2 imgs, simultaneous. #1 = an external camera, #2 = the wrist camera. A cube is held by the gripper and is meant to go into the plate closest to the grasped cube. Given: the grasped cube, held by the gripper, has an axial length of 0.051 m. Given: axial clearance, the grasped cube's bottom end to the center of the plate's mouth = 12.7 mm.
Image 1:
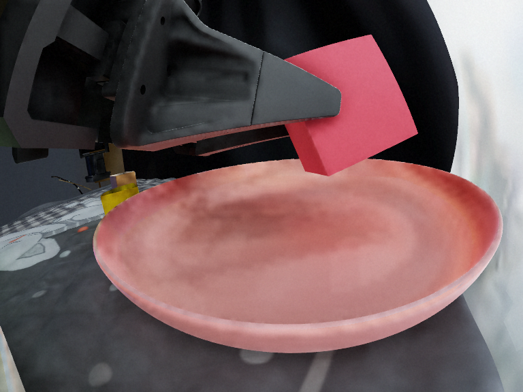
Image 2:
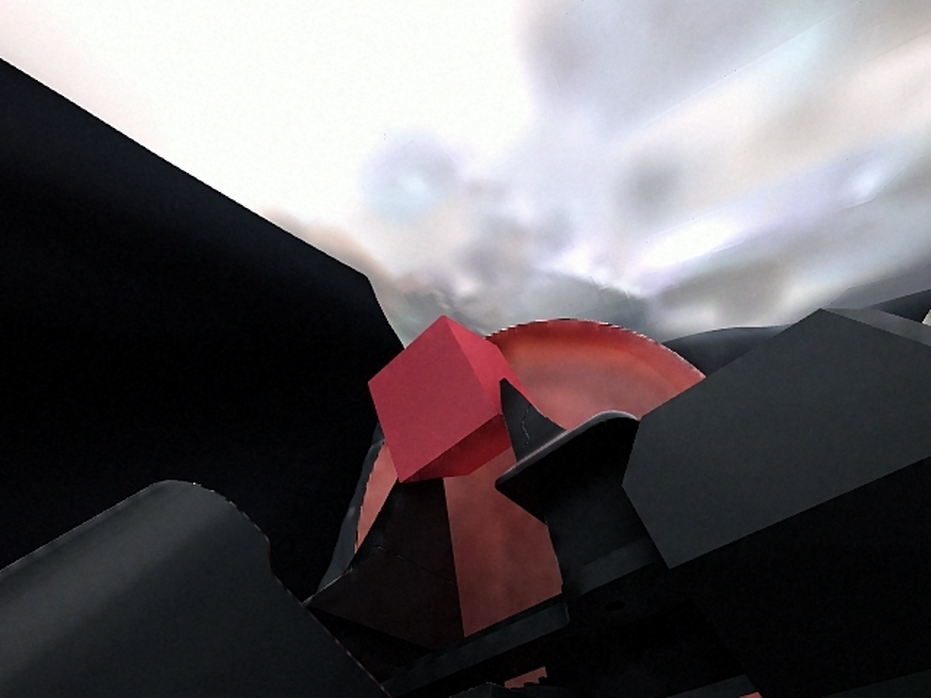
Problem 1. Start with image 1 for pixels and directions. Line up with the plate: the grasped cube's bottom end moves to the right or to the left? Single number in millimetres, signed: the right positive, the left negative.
-32.7
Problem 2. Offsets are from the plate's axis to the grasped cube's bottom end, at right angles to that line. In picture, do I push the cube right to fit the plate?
No
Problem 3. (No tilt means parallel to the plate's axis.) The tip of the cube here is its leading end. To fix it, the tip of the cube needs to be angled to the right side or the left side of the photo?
It needs to be angled to the left side.
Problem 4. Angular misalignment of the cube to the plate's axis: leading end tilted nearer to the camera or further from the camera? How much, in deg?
Nearer, 1°
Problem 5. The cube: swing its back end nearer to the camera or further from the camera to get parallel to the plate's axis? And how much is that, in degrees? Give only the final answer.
Nearer, 1°
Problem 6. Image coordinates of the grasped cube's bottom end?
(356, 154)
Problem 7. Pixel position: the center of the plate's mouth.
(295, 181)
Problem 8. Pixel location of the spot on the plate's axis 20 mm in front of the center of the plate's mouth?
(292, 143)
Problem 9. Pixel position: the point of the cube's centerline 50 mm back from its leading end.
(315, 68)
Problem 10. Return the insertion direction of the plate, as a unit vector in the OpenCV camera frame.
[0.10, 0.96, 0.26]
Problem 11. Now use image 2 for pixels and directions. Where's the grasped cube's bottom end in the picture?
(483, 408)
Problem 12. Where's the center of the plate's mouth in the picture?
(501, 477)
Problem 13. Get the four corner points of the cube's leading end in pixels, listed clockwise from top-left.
(433, 396), (497, 345), (546, 423), (468, 475)
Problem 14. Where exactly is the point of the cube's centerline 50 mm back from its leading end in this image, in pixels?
(423, 396)
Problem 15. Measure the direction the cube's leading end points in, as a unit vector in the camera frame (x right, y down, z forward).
[0.53, 0.25, 0.81]
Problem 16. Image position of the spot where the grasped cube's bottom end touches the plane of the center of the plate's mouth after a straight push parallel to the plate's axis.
(495, 418)
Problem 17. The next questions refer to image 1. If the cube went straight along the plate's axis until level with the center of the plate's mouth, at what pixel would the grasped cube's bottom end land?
(356, 178)
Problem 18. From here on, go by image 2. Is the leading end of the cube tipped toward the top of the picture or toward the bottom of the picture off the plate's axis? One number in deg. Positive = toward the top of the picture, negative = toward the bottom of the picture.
15
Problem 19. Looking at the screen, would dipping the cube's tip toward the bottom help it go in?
Yes
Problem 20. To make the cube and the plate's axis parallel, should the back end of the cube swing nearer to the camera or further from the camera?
Further
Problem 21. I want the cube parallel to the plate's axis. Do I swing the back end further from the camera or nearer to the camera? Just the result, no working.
Further
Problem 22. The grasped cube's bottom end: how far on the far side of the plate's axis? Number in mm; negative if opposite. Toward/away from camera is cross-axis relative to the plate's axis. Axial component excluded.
24.1
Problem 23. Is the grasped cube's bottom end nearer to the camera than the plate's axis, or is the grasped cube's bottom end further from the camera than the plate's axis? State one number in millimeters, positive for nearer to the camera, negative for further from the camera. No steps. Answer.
-24.1
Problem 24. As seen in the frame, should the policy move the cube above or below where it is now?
Below
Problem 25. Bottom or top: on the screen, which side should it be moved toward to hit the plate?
bottom
